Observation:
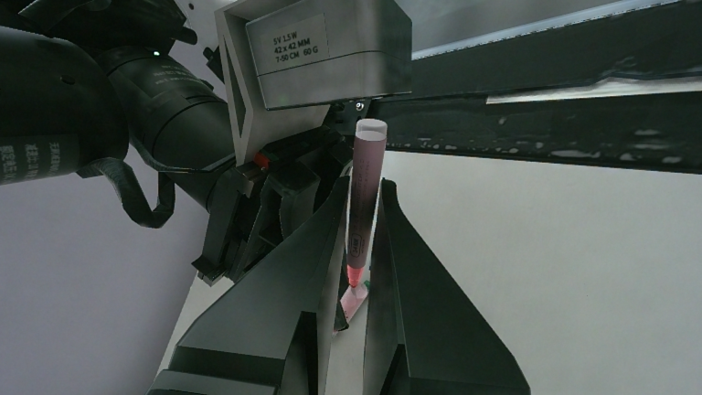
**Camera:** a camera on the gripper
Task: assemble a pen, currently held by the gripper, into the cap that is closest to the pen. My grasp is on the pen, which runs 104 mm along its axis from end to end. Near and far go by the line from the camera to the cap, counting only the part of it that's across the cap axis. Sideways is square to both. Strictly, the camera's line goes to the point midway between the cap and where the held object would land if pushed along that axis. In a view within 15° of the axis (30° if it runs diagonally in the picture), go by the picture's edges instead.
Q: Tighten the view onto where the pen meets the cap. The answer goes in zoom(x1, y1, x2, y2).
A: zoom(290, 240, 390, 340)
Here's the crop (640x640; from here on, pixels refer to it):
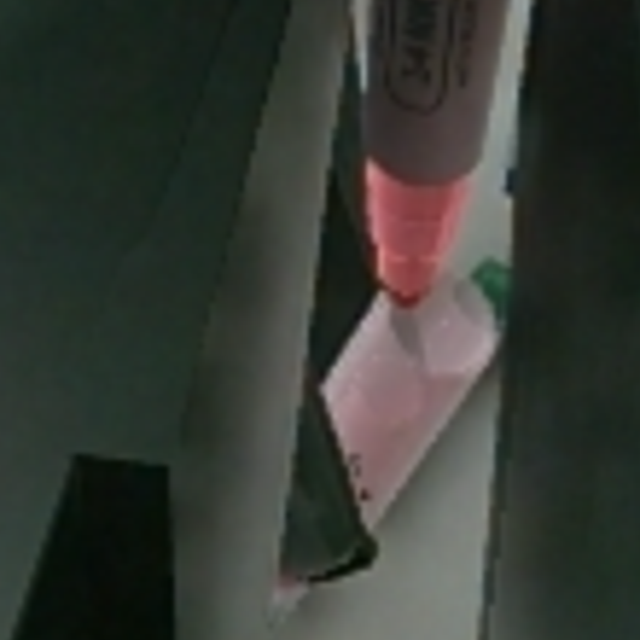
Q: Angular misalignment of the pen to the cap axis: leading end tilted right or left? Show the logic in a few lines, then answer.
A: Leading end at (403, 304)
30 mm back along its center line: (424, 112)
If it were straight, that would be at (510, 131)
The difference has a component of 81.8 px left
At about 11.52 px/mm, that's 81.8 / 11.52 = 7.1 mm
Its back end leans asin(7.1 / 30) = 14° that way, so its leading end points right
=> right
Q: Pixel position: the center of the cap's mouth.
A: (439, 318)
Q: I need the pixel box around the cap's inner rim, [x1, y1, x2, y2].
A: [389, 269, 488, 371]
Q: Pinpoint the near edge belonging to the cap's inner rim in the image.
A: (414, 359)
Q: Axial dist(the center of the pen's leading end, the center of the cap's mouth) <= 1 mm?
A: yes
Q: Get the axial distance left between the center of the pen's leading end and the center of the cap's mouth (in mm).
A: 0.8 mm
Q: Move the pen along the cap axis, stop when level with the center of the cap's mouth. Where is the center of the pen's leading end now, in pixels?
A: (400, 308)
